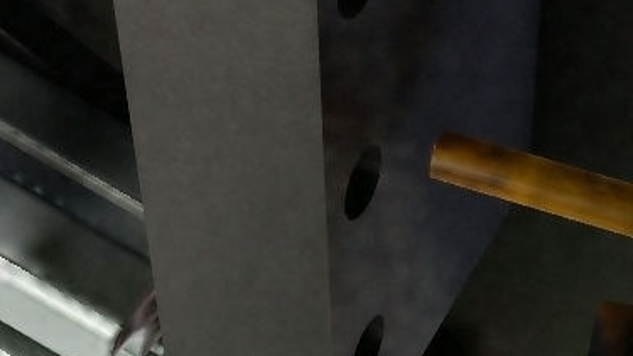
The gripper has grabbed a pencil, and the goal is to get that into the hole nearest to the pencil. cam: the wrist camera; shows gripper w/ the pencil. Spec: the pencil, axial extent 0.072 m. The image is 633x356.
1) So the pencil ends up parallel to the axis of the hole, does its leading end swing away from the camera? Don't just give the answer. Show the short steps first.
If it were straight, the pencil would be seen about 72° from end-on
It's seen about 79° from end-on
Its tail end leans 79 - 72 = 7° away from the camera, so its leading end points toward the camera
Final answer: yes
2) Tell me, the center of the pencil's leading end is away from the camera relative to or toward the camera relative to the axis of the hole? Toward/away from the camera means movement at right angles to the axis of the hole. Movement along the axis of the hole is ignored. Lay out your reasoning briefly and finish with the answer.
Leading end at [431, 151], hole at [363, 182]
Gap along the axis ≈ 6.4 mm
Pushed straight in, it lands at [386, 138]
Its miss has a component of 7.8 px away from the camera
Scale that way ≈ 2.71 px/mm
Offset = 7.8 / 2.71 = 2.9 mm
Final answer: away
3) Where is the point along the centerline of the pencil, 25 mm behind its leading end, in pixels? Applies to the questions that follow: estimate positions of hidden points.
[617, 206]
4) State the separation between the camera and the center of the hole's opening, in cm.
18.3 cm
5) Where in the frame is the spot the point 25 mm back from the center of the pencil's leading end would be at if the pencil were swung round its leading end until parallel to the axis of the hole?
[614, 205]
